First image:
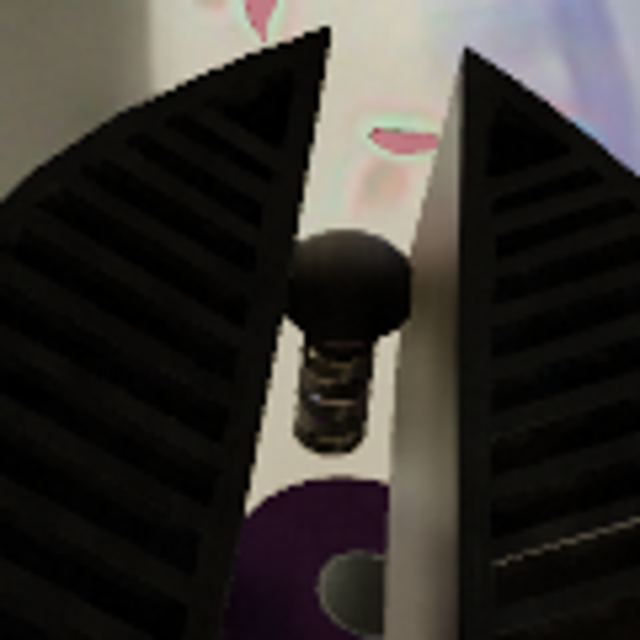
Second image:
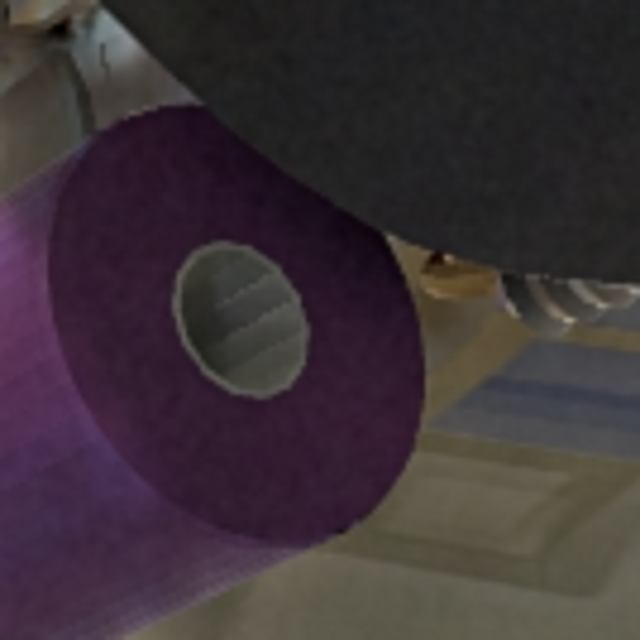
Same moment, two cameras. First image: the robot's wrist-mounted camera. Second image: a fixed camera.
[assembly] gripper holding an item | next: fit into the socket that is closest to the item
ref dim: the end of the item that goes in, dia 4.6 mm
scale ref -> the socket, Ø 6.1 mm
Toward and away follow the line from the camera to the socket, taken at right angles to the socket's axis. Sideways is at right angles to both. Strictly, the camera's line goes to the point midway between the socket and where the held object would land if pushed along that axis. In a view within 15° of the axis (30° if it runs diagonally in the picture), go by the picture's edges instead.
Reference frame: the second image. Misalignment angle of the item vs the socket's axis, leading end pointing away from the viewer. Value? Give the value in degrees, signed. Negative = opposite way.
-11
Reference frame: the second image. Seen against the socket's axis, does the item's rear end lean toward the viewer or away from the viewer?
away
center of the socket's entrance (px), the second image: x=241, y=319
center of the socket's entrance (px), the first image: x=369, y=594
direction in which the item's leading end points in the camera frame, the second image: [-0.62, 0.31, 0.72]
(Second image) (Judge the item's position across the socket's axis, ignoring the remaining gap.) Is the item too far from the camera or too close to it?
Too far from the camera, by 4.5 mm.
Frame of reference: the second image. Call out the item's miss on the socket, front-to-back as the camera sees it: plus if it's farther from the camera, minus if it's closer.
+4.5 mm
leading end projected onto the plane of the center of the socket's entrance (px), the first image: x=291, y=537
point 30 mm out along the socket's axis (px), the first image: x=516, y=265
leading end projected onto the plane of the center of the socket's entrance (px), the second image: x=363, y=371
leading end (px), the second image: x=496, y=301
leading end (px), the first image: x=327, y=451
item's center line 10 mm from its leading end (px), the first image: x=340, y=335
